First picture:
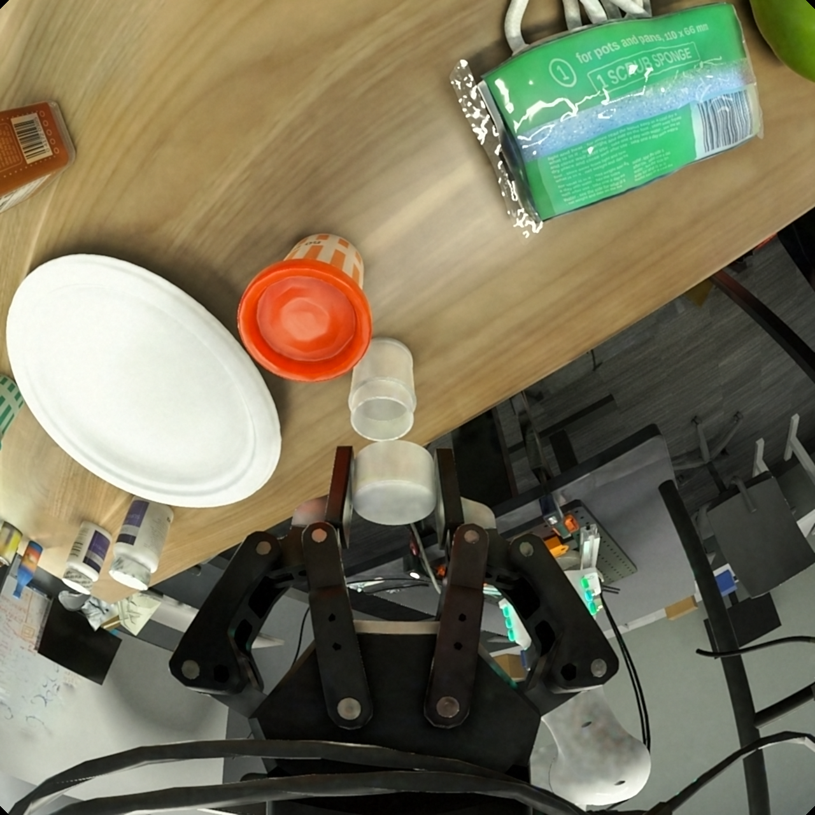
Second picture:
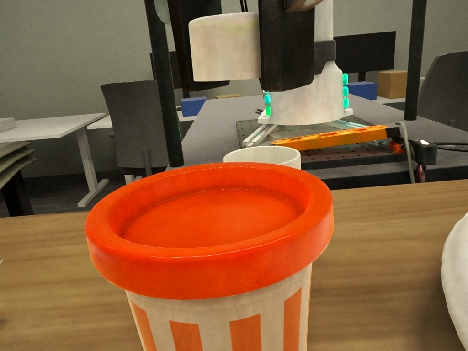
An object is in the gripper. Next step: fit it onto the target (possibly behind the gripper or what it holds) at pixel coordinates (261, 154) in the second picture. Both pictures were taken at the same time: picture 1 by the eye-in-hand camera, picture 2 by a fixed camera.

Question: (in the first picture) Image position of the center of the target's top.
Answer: (381, 420)
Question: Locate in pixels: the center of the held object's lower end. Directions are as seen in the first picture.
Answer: (393, 465)
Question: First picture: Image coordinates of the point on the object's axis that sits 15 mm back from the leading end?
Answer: (393, 495)
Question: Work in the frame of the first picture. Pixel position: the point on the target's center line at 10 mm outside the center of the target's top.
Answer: (381, 436)
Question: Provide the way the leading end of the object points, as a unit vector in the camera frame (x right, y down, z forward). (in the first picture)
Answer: [-0.03, -0.70, 0.71]
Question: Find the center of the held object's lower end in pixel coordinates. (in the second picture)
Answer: (239, 78)
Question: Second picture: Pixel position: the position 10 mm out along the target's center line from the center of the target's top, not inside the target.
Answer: (260, 129)
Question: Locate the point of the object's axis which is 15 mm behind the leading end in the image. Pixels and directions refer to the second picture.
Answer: (236, 33)
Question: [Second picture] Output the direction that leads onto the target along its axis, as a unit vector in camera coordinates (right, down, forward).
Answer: [0.09, 0.94, 0.33]
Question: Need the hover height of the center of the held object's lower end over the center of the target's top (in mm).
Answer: 29.2
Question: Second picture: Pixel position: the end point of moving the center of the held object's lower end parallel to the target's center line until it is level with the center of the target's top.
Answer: (245, 155)
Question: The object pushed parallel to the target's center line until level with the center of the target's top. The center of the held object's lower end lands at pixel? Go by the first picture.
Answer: (393, 415)
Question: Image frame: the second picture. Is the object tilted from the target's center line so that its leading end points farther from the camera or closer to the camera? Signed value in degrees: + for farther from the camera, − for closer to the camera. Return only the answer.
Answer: -1
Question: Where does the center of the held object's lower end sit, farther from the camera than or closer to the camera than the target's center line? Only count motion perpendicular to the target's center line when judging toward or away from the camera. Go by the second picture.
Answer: Farther
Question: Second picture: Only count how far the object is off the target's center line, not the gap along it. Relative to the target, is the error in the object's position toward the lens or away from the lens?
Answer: Away from the lens
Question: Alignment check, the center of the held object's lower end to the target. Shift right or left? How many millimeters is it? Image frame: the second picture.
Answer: 6.3 mm right
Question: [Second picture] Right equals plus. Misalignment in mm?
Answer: -6.3 mm
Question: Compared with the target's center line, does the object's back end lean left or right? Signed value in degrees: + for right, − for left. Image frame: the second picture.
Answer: 1
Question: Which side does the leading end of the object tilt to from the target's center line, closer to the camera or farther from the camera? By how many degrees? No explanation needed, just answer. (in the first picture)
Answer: 1° closer
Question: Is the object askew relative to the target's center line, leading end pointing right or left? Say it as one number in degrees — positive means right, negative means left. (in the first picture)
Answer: 0
